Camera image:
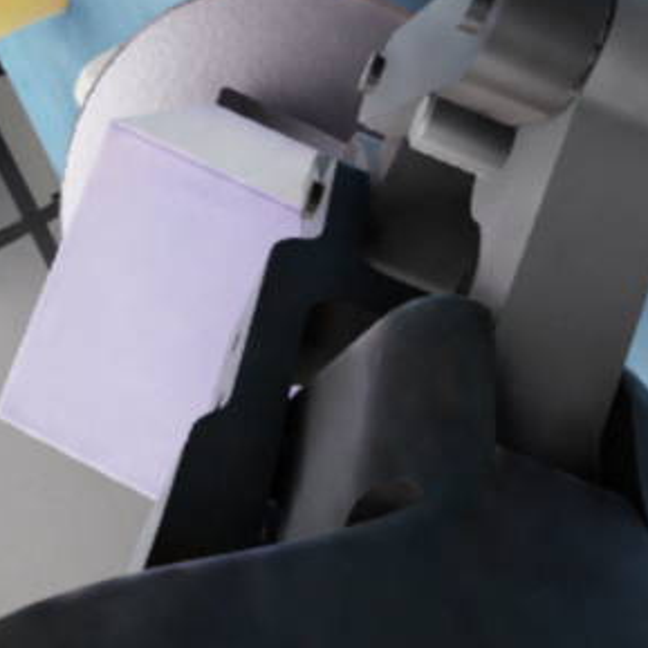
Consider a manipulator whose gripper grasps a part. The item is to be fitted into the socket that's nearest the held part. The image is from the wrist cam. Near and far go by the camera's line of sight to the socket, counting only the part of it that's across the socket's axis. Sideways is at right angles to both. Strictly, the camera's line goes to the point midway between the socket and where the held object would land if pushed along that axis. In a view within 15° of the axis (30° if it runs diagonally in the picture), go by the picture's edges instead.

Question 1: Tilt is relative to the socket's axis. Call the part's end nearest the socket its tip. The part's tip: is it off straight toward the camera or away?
Away, by 13°.
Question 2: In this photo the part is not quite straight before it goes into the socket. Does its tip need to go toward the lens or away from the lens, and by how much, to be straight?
Toward the lens, 13°
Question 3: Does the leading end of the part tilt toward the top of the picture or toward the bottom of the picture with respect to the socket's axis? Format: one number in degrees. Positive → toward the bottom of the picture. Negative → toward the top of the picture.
1
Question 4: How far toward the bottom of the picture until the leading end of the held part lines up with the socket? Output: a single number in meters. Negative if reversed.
0.000
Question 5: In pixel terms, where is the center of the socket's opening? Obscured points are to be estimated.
[291, 252]
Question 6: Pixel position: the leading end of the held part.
[272, 271]
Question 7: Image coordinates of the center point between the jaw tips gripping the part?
[305, 349]
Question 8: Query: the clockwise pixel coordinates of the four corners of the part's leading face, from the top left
[209, 100], [441, 206], [338, 448], [115, 331]
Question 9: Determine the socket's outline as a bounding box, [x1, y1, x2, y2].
[149, 84, 454, 420]
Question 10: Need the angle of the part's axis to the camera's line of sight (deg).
19 deg
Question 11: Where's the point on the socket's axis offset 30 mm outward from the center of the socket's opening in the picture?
[229, 309]
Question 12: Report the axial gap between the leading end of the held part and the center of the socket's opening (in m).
0.009 m
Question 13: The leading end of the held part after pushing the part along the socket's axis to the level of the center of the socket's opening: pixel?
[290, 255]
